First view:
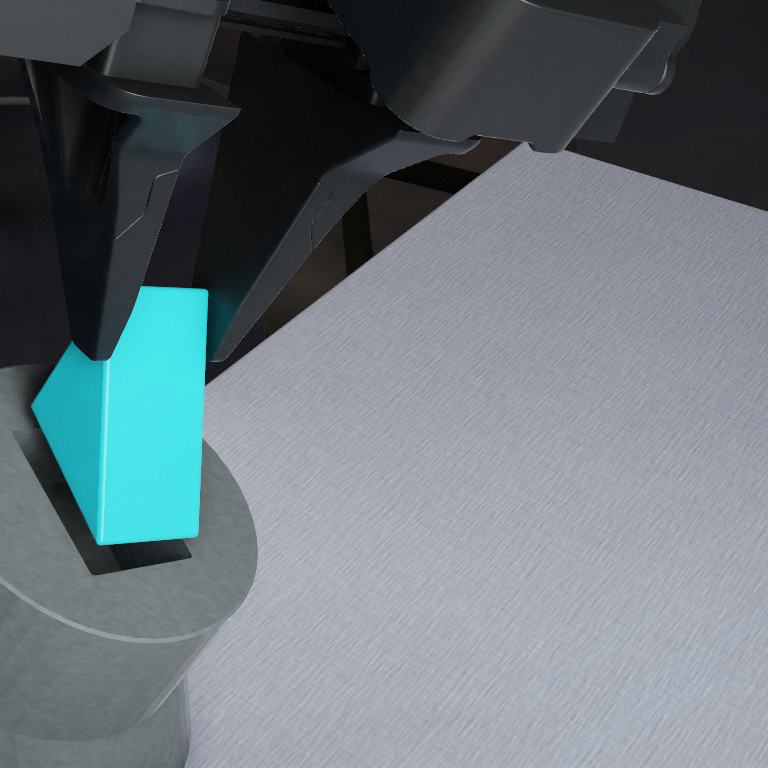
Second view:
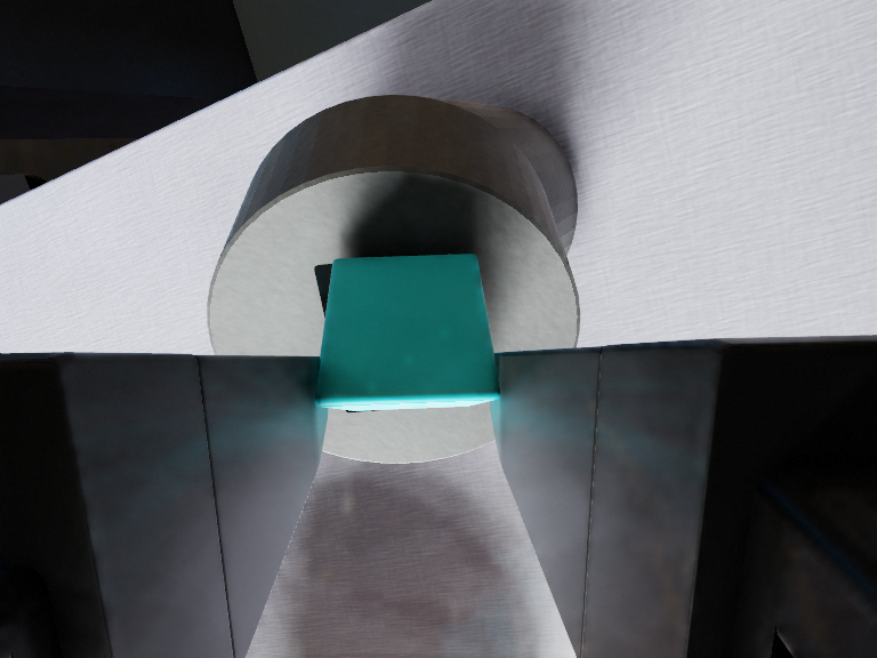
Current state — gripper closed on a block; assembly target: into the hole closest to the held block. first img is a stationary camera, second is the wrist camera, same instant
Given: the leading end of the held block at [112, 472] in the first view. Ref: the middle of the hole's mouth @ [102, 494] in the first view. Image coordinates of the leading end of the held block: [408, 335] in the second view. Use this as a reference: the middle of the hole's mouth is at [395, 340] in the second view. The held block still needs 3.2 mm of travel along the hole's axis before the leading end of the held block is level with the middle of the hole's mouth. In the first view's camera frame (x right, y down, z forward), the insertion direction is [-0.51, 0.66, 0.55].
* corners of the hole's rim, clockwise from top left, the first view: [10, 430], [111, 420], [193, 557], [92, 576]
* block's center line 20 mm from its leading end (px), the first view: [152, 417]
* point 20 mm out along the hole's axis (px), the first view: [140, 438]
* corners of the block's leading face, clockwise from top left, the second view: [332, 256], [477, 251], [472, 401], [350, 406]
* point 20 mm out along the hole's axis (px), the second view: [394, 402]
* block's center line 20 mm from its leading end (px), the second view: [410, 400]
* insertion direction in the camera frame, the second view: [-0.03, -0.61, 0.79]
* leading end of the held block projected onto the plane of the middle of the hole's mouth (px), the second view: [408, 326]
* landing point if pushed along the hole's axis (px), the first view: [106, 481]
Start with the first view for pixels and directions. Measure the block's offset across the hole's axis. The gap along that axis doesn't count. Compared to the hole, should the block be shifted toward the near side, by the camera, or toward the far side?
Toward the near side, 5 mm.
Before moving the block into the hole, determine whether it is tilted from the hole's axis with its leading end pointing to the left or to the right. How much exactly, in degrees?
1 deg left
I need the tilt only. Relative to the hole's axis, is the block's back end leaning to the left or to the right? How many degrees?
1 deg right
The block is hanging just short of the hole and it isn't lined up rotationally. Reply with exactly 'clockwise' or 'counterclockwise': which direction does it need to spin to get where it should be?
counterclockwise
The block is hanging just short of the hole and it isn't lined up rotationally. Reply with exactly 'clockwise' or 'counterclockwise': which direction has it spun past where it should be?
clockwise
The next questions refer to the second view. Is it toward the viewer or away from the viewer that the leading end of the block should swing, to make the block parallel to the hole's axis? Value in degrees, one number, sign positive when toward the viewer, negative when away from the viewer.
-1
